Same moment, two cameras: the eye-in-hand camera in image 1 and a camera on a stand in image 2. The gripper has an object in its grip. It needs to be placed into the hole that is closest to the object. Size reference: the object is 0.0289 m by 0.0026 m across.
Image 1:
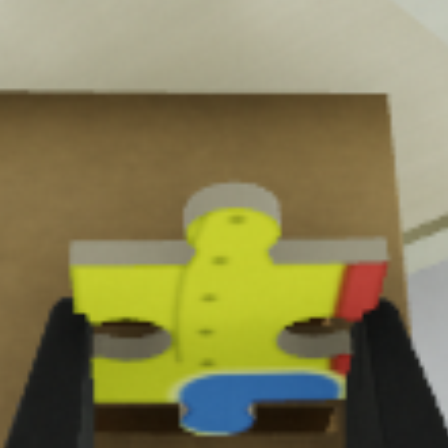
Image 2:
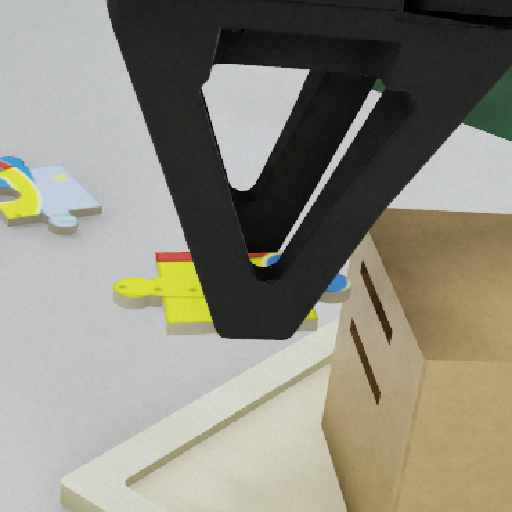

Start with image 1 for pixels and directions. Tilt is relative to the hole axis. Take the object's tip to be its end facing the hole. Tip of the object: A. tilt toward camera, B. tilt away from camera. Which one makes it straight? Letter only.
B
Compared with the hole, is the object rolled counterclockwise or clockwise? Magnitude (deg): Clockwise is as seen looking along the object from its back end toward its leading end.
counterclockwise, 1°
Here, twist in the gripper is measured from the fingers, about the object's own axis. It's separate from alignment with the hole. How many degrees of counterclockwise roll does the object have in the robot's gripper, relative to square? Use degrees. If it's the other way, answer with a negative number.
1
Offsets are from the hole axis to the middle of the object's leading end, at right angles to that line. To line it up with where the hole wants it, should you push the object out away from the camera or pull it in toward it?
Push out
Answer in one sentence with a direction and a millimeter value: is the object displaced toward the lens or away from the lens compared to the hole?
It is displaced 2.7 mm toward the lens.
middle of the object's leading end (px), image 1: (215, 425)
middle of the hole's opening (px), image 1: (212, 420)
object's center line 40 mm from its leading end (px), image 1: (230, 241)
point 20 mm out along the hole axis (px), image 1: (218, 355)
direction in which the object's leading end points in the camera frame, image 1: [-0.01, 0.64, 0.77]
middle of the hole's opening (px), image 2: (375, 300)
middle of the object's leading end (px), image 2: (350, 287)
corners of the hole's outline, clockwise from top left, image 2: (362, 258), (392, 331), (389, 346), (359, 272)
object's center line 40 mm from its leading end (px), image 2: (151, 292)
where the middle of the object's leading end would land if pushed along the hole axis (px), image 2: (377, 288)
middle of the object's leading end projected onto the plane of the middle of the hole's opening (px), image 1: (213, 441)
